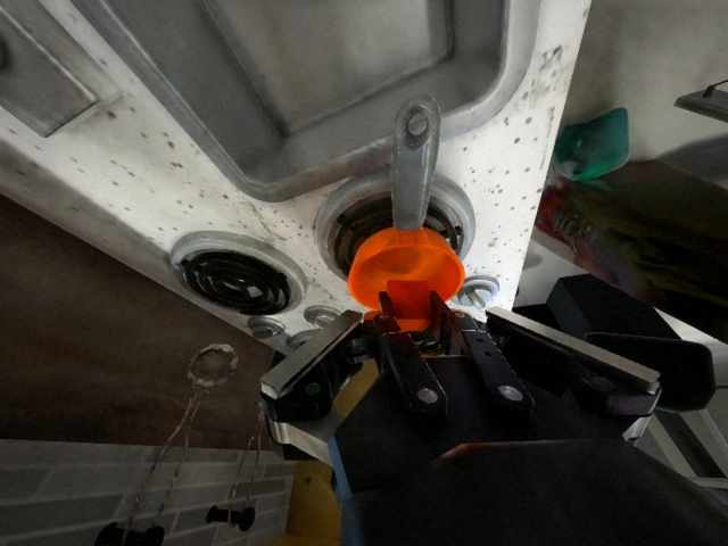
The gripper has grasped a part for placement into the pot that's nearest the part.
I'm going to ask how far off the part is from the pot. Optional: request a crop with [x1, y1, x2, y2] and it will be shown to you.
[320, 150, 510, 340]
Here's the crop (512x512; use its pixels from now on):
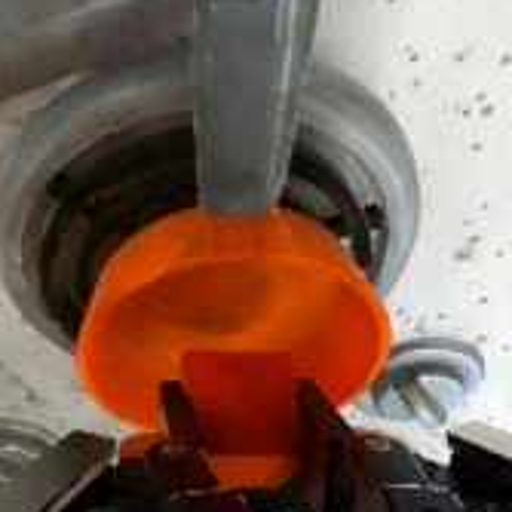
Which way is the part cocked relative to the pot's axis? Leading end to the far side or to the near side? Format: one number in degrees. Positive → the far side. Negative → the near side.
-10
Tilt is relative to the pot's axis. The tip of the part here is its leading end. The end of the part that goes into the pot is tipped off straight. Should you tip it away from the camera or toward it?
away
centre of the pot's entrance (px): (229, 365)
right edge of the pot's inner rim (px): (381, 350)
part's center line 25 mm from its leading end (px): (237, 458)
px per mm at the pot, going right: 3.5
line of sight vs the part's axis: 65°
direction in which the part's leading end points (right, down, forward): [-0.01, -0.87, 0.50]
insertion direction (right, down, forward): [0.02, -0.77, 0.64]
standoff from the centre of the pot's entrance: 2.9 mm
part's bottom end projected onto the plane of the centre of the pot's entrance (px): (226, 365)
